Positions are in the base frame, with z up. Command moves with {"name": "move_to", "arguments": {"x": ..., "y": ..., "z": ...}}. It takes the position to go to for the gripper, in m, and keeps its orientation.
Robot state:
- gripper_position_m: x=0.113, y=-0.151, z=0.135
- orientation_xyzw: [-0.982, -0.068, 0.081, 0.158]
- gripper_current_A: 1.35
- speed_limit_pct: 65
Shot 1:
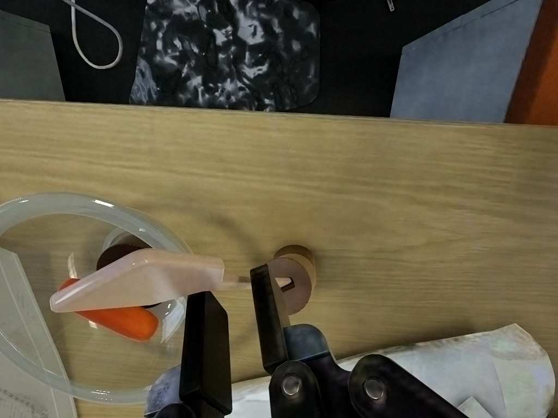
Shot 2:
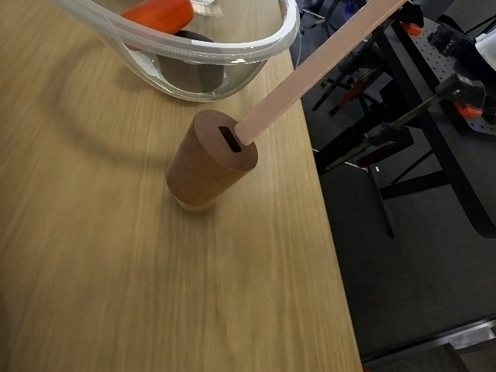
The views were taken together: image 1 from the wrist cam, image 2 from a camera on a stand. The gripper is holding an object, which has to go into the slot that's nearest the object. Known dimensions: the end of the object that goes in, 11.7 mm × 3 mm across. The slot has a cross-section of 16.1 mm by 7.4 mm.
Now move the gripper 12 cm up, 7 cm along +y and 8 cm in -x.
{"name": "move_to", "arguments": {"x": 0.033, "y": -0.081, "z": 0.255}}
